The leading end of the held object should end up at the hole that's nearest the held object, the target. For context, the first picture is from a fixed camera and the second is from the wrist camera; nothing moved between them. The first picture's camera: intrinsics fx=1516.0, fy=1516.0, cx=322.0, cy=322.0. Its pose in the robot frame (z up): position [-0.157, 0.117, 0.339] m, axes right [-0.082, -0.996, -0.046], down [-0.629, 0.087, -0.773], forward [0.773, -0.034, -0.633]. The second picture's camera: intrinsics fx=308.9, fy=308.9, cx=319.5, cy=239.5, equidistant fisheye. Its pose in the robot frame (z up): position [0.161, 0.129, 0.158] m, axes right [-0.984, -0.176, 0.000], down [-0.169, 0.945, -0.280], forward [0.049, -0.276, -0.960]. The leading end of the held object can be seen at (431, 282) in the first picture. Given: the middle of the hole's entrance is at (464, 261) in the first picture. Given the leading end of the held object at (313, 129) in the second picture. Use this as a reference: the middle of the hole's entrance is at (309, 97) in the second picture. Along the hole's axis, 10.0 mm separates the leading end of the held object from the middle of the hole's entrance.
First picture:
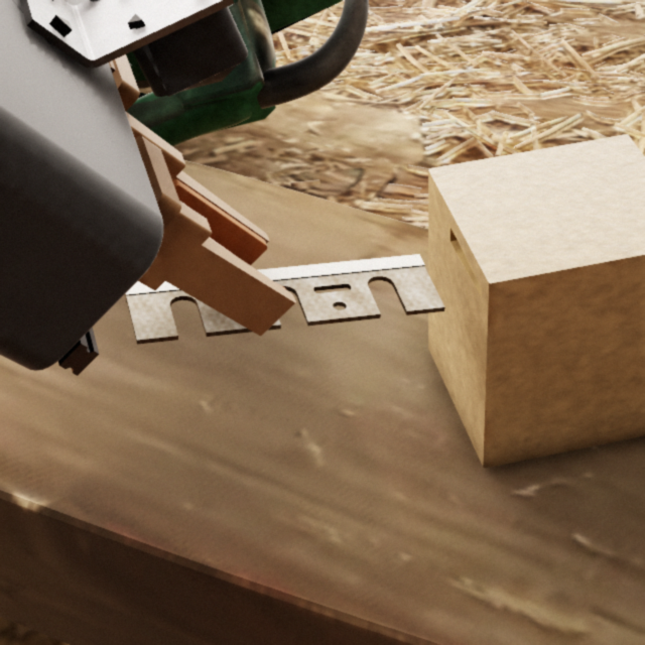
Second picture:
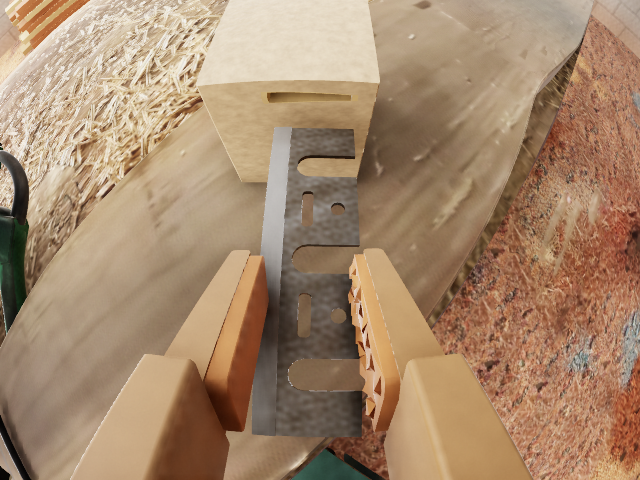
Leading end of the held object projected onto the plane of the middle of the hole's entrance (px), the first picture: (466, 276)
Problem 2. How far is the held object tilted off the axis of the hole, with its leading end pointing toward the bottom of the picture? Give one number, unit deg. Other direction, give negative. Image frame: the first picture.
5
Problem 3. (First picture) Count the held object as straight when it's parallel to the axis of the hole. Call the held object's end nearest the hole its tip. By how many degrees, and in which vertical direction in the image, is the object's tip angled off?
5° down
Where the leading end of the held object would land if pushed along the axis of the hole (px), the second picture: (314, 105)
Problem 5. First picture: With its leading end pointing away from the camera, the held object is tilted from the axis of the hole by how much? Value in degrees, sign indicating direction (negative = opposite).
4
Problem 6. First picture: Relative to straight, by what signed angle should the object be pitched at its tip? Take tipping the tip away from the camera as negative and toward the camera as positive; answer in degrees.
+4°
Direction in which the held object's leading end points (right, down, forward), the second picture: [0.01, -0.92, 0.38]
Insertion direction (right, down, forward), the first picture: [0.97, -0.18, 0.15]
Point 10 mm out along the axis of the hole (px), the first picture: (430, 267)
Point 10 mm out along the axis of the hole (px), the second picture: (307, 121)
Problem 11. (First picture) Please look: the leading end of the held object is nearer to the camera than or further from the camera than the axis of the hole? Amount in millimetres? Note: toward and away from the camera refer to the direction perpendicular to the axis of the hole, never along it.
Further, 1.3 mm
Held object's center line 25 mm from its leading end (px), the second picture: (311, 198)
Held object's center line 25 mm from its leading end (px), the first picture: (345, 291)
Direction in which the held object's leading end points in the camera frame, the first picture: [0.97, -0.10, 0.23]
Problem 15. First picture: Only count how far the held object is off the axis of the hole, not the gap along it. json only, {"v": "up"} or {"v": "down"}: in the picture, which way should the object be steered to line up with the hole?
{"v": "up"}
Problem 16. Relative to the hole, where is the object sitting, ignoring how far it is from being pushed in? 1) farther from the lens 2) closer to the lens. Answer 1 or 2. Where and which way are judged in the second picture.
1
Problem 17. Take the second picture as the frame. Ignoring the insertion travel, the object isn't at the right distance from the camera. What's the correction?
Bring it closer to the camera.
